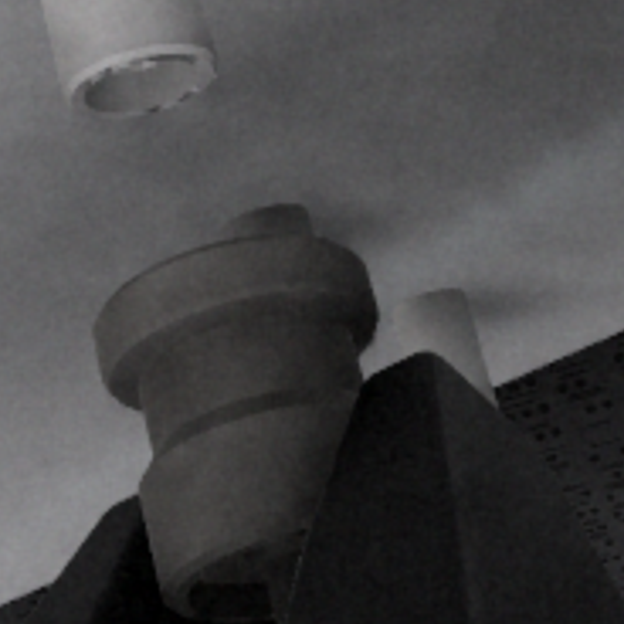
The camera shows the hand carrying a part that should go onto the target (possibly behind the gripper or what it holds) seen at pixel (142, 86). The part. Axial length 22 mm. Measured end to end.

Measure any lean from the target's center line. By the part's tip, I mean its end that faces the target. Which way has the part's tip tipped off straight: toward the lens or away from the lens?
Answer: Away from the lens, by 8°.
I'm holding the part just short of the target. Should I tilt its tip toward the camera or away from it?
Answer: Toward the camera.
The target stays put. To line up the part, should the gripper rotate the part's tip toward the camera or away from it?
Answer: Rotate the tip 8° toward the camera.
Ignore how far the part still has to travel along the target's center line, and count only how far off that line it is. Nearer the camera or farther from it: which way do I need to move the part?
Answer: Nearer the camera.
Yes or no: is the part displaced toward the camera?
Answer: No
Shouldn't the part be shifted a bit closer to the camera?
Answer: Yes
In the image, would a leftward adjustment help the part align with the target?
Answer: Yes
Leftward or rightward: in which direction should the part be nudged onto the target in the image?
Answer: Leftward
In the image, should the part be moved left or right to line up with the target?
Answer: Left
